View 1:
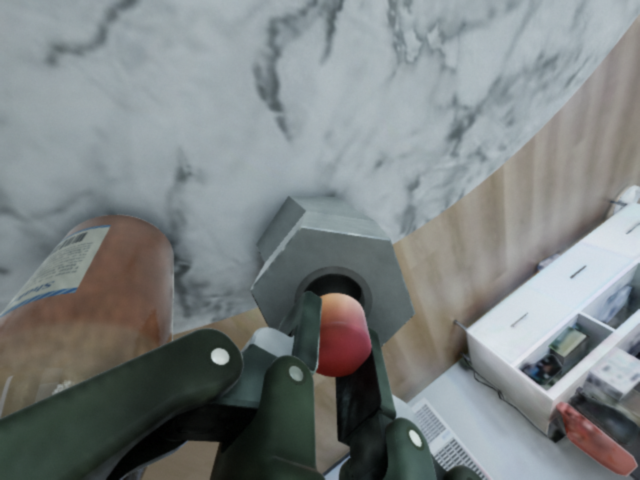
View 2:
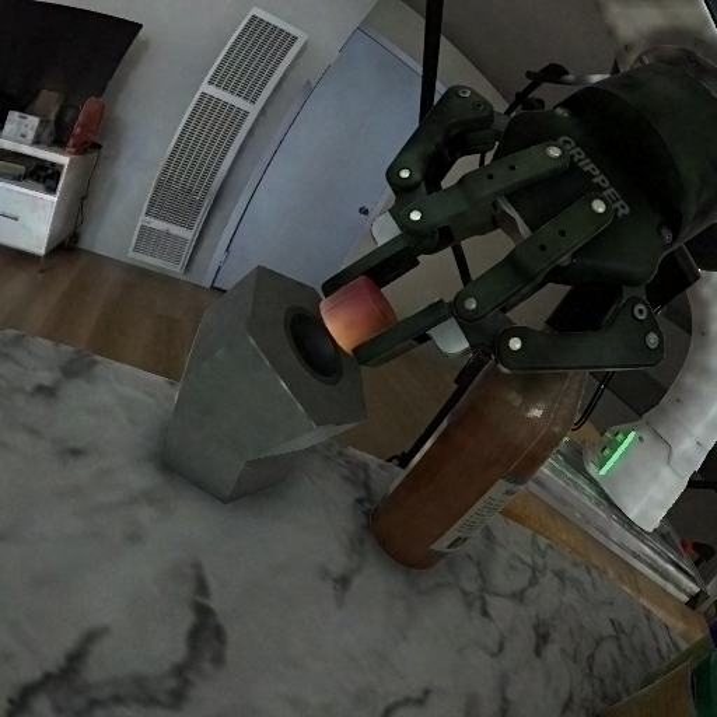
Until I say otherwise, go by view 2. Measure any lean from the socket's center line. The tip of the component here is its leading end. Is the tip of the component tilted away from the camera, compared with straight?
No
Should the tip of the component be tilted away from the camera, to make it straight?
Yes
